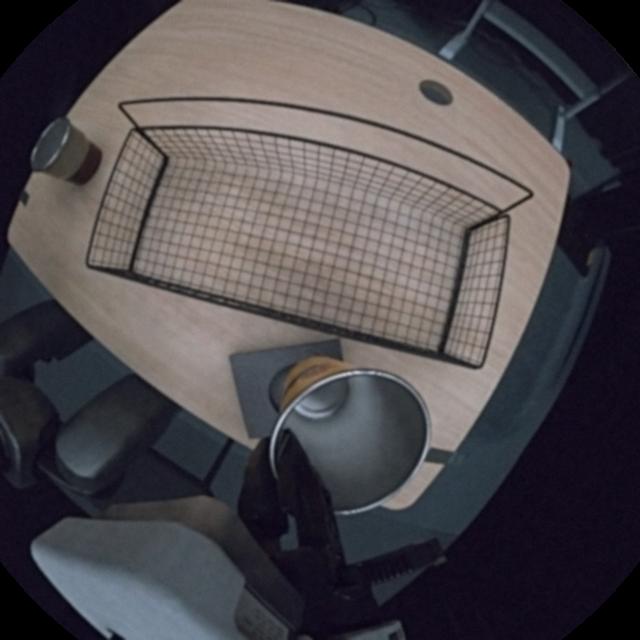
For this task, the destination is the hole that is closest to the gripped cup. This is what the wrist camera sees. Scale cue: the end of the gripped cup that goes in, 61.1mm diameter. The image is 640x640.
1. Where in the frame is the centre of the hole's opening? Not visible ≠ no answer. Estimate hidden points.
(300, 393)

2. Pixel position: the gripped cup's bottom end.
(318, 389)

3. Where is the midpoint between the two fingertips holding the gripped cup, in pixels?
(279, 435)

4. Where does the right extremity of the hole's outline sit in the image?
(332, 394)

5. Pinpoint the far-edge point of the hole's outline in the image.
(299, 422)

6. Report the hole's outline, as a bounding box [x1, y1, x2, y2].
[268, 363, 332, 422]

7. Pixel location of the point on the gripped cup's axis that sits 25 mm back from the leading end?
(323, 398)

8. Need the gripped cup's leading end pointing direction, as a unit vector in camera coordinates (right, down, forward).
[-0.17, -0.04, 0.98]

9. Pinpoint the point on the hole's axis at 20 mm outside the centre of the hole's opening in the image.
(299, 401)

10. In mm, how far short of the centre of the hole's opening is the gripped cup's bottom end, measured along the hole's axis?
Can't tell exactly at this size: probably 8 to 36 mm. A closer look would help.

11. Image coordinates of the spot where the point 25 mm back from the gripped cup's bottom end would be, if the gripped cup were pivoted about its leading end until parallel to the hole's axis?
(319, 399)

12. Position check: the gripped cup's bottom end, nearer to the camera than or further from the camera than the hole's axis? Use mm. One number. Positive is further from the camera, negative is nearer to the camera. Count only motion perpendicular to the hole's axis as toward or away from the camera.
-13

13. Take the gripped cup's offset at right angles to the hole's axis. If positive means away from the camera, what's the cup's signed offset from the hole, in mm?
-13 mm

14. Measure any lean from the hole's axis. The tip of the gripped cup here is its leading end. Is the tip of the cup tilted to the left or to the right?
The tip is tilted to the left.
